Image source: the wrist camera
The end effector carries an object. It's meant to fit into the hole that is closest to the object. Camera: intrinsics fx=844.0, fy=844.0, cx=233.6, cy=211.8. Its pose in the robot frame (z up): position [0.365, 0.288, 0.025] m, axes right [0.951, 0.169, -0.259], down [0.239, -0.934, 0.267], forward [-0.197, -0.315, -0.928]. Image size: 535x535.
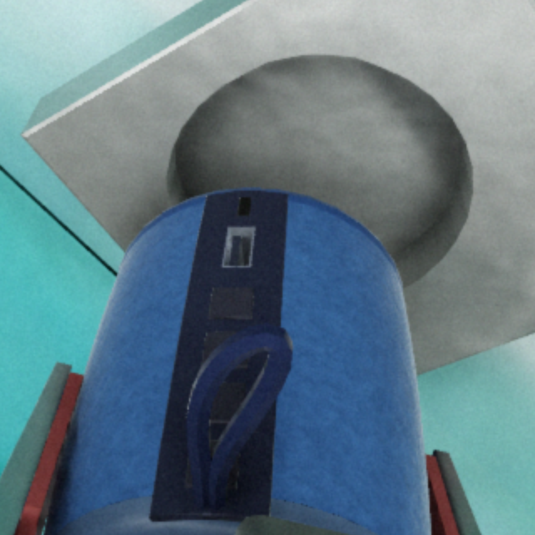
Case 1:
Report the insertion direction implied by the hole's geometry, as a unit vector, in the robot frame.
[-0.23, 0.30, -0.93]
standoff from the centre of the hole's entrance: 8.0 mm
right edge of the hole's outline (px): (473, 201)
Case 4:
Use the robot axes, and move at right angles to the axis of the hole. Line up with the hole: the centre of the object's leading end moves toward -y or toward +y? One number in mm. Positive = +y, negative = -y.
28.0
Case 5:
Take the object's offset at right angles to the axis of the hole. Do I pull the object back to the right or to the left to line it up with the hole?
right
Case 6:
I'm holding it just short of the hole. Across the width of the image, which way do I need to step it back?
To the right.
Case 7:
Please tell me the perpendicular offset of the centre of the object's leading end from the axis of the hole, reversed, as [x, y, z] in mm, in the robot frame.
[11.1, 28.0, 6.5]
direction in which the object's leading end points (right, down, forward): [0.08, -0.63, 0.77]
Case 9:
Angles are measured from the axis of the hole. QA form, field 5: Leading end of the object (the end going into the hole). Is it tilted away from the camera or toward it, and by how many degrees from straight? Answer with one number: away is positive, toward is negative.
-3°
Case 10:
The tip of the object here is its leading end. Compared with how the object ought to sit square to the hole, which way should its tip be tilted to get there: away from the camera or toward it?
Away from the camera
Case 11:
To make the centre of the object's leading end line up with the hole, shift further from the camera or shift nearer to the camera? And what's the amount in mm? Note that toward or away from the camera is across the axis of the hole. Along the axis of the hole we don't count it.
nearer, 27.5 mm
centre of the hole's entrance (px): (317, 195)
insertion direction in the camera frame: [0.08, -0.58, 0.81]
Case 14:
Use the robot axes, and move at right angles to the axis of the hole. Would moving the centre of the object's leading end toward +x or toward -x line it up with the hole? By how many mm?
+x, 11.1 mm
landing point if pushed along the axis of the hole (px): (260, 277)
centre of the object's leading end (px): (259, 296)
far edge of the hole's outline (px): (309, 309)
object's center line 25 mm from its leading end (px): (252, 370)
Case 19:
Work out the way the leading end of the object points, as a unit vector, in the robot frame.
[-0.22, 0.36, -0.91]
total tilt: 3 degrees
